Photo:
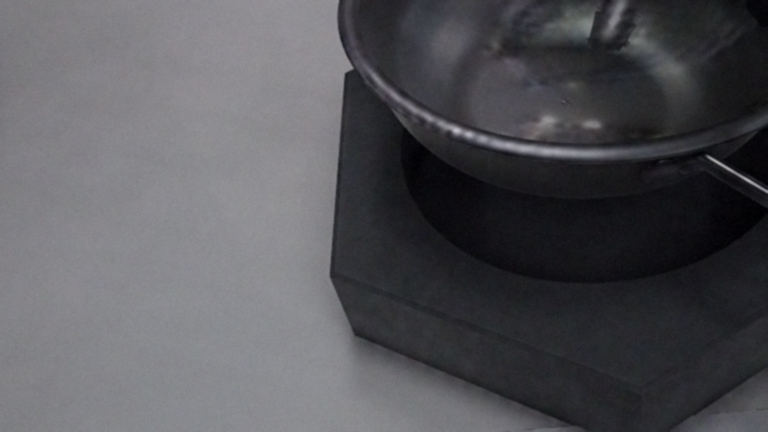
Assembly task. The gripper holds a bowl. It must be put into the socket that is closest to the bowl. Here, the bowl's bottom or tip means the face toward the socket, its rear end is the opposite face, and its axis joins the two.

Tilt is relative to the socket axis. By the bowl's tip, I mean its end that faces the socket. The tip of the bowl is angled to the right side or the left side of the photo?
It is angled to the left side.

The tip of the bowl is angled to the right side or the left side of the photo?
It is angled to the left side.

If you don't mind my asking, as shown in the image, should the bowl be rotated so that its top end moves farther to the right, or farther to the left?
Its top end should move 6° farther to the left.

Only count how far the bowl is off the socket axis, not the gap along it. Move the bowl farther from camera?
No

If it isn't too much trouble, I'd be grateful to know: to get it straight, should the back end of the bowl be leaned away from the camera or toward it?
Toward

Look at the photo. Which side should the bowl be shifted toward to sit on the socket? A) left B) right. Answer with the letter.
B

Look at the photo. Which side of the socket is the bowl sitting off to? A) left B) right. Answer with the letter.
A

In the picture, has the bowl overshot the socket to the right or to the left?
It has overshot to the left.
